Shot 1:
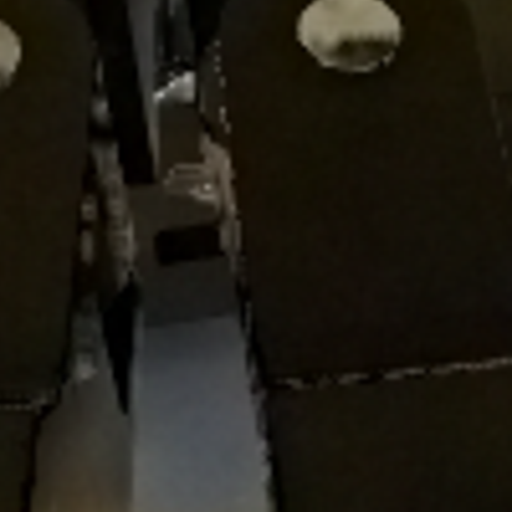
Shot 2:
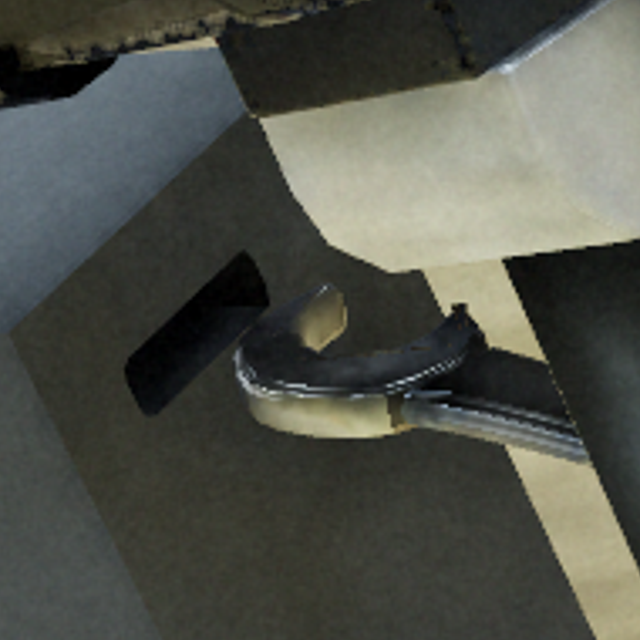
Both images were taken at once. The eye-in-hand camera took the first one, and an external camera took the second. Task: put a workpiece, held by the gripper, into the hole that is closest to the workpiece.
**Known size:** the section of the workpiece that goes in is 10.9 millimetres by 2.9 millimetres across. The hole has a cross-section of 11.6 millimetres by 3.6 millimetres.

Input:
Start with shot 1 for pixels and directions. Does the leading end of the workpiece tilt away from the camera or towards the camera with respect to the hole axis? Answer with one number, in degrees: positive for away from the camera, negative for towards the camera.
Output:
-13
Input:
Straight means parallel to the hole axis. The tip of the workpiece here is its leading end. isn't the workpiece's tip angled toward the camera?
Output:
yes
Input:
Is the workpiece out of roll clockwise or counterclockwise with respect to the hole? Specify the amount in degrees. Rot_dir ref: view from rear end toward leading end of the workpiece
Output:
Clockwise, 2°
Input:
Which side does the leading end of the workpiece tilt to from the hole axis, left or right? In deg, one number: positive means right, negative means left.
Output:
-5
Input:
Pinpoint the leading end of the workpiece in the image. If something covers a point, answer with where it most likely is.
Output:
[220, 196]
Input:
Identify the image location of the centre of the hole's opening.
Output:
[227, 237]
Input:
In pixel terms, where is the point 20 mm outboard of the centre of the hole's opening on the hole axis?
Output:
[190, 68]
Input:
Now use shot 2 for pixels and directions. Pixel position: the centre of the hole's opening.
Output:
[197, 334]
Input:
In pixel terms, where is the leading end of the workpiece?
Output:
[265, 334]
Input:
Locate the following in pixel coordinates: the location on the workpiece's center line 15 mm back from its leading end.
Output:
[485, 395]
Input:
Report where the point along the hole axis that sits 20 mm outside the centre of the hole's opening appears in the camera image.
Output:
[476, 324]
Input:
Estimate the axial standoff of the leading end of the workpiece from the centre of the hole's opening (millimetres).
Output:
5 mm
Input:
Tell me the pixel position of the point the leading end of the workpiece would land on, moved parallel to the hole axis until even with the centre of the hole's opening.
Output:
[197, 336]
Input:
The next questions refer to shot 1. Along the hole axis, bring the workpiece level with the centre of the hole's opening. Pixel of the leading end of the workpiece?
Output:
[229, 236]
